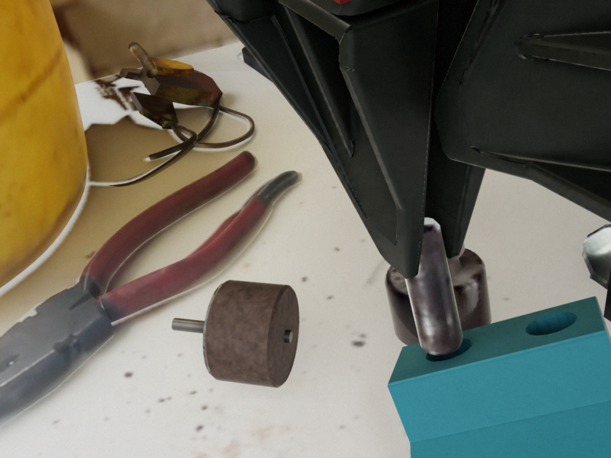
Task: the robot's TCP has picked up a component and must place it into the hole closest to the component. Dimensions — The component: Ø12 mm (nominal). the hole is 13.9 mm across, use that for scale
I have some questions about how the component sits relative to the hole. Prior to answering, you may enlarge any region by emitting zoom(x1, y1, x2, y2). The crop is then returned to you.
zoom(310, 200, 510, 400)
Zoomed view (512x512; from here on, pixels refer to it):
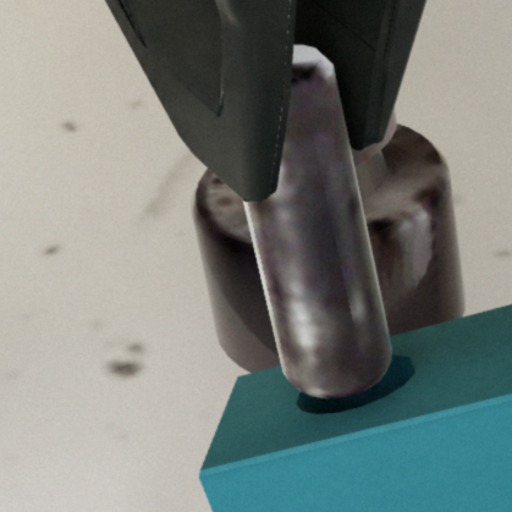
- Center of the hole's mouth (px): [356, 383]
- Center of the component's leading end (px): [339, 372]
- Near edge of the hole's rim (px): [364, 405]
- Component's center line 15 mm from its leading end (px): [313, 254]
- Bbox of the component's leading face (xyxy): [285, 343, 394, 402]
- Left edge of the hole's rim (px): [296, 404]
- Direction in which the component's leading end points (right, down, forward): [0.25, 0.91, 0.34]
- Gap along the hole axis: 2.6 mm
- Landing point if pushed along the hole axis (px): [348, 393]
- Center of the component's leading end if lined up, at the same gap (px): [347, 362]
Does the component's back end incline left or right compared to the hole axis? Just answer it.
Right
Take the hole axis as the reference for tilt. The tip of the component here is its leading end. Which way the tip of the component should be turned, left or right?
It should be turned to the right.
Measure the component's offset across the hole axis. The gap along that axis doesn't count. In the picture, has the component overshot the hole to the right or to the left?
It has overshot to the left.
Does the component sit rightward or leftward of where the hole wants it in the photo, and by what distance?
Leftward, 1.2 mm
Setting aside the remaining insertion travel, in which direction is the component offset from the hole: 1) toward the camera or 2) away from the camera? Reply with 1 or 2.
1
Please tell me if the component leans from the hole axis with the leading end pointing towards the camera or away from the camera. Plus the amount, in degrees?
12 deg away
